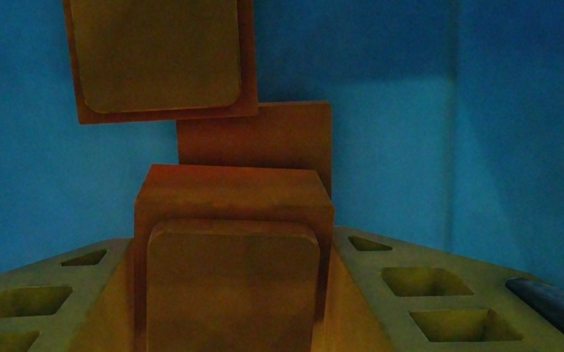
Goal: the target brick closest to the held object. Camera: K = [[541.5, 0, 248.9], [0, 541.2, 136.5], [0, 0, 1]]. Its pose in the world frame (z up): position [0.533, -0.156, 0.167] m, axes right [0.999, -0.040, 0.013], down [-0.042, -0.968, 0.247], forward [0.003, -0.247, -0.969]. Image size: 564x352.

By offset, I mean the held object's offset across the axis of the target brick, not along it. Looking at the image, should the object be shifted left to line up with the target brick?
No

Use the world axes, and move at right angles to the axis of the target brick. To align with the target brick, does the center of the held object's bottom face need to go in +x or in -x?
+x

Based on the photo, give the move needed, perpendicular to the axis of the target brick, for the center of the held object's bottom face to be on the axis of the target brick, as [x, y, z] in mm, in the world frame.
[5.6, -6.4, 0.0]

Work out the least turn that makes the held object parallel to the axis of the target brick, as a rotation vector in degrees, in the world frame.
[-1, -1, 0]

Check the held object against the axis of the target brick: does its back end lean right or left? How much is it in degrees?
Right, 1°

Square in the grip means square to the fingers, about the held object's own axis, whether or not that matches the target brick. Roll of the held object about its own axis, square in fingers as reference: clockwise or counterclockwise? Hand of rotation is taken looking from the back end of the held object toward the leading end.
Clockwise

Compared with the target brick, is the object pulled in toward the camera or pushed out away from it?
Pulled in

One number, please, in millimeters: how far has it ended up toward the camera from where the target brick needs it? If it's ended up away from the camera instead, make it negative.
+6.2 mm

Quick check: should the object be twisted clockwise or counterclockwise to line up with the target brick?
counterclockwise

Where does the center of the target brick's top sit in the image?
(258, 251)

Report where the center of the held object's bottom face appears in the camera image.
(230, 242)

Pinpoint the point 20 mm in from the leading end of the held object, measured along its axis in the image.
(230, 296)

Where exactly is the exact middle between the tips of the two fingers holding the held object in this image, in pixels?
(229, 250)

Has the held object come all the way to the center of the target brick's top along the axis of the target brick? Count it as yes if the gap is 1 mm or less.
No

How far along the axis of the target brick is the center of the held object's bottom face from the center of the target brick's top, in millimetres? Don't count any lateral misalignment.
8.6 mm

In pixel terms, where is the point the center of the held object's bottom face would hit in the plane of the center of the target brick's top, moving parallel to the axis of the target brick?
(231, 225)

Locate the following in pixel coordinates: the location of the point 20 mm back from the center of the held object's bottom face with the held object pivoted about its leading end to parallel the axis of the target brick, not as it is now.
(228, 295)
